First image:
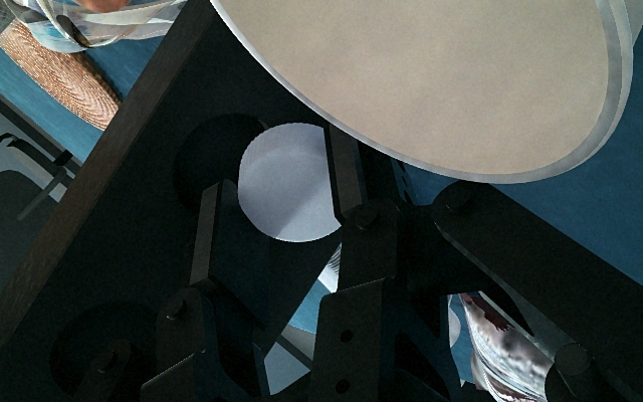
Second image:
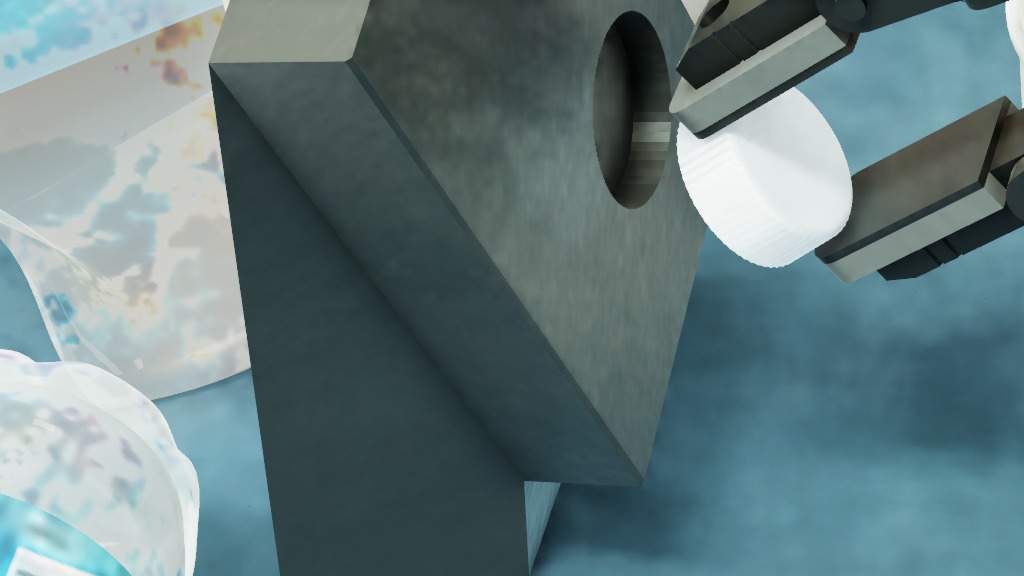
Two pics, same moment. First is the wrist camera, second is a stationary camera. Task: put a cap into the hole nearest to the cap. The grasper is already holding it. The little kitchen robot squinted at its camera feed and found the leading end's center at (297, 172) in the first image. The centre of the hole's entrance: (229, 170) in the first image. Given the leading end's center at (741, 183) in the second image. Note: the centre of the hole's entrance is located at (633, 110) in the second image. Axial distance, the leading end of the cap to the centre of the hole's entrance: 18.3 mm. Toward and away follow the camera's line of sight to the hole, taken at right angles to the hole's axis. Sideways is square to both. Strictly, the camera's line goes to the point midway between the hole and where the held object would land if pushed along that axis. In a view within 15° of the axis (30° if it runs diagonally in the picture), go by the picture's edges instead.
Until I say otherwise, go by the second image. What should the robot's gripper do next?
Swing the cap's tail end 26 deg down in the image and 16 deg away from the camera, pivoting on its leading end. Shift the cap 12 mm up in the image and 4 mm toward the camera. Then push it straight in.
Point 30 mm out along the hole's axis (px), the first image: (274, 208)
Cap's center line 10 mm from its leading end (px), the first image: (297, 193)
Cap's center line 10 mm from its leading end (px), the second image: (784, 158)
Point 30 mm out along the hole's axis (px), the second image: (798, 109)
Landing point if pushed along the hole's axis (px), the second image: (642, 182)
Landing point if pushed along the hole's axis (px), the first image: (269, 152)
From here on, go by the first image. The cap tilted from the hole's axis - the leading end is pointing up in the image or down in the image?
Up
